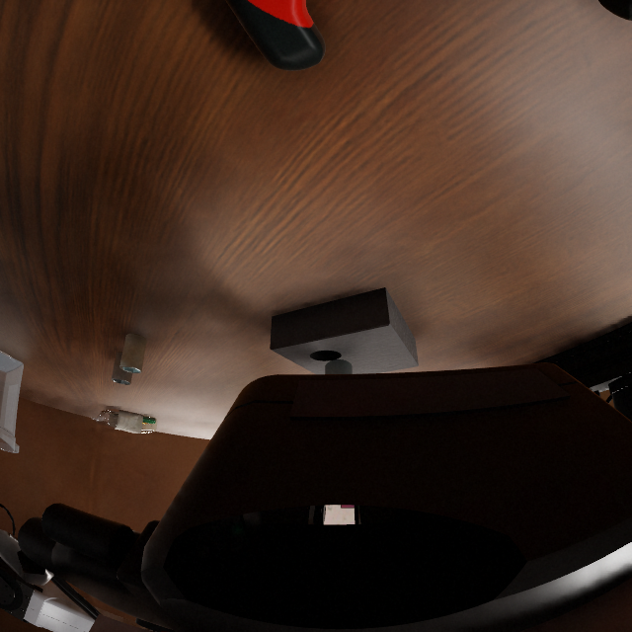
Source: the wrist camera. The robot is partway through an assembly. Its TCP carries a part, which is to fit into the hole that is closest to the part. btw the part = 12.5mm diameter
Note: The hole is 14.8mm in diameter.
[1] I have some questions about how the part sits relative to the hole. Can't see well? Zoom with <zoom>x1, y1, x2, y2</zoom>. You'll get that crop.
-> <zoom>300, 300, 400, 400</zoom>
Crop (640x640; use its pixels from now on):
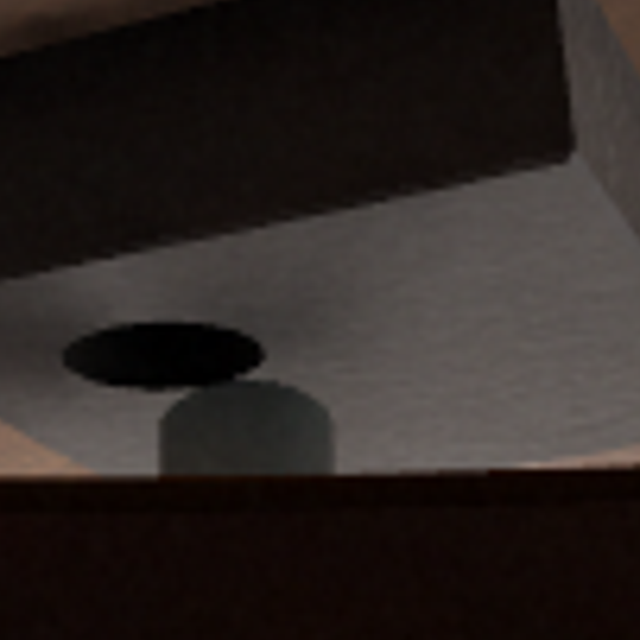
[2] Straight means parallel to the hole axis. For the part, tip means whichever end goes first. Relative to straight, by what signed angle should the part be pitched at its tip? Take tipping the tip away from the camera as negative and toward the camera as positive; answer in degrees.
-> +12°
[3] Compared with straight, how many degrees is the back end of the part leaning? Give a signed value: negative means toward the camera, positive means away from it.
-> -12°
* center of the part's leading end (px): [246, 421]
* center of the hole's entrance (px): [163, 357]
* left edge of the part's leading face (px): [159, 422]
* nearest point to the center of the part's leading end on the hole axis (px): [164, 423]
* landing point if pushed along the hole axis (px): [244, 355]
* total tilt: 12 deg
